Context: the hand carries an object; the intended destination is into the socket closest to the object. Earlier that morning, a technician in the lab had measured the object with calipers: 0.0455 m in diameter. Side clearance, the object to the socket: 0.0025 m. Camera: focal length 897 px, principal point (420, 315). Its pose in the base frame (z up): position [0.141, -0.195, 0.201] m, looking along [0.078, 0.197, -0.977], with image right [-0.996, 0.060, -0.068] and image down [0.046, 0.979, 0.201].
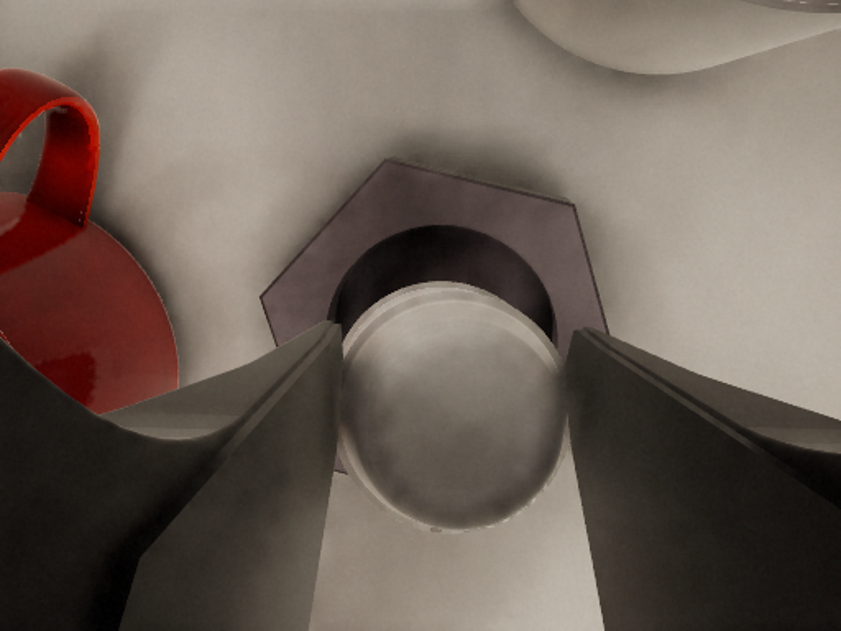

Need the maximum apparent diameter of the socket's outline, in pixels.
233 px
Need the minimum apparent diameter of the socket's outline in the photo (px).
225 px
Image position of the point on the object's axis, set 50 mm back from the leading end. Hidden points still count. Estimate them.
(452, 412)
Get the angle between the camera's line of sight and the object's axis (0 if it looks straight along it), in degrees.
4 degrees
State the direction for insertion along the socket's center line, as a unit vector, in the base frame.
[0.00, 0.00, -1.00]
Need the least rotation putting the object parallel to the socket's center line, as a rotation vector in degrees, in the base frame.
[-12, 5, 0]
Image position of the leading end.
(441, 390)
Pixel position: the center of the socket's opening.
(440, 341)
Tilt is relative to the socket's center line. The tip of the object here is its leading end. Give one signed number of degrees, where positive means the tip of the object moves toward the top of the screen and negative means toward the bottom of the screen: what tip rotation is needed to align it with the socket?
13
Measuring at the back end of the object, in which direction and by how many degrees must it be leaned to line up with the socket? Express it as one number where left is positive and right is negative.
+5°
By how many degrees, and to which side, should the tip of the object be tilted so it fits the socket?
5° to the right
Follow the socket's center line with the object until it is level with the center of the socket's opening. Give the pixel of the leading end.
(442, 378)
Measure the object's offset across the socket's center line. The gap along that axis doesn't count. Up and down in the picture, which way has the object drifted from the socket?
Down
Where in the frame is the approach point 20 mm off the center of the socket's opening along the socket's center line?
(435, 364)
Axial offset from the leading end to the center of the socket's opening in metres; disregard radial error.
Hard to tell when looking along the axis: probably 0.0010 to 0.0210 m. A side view would help.
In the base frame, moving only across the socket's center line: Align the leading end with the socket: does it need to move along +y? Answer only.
no
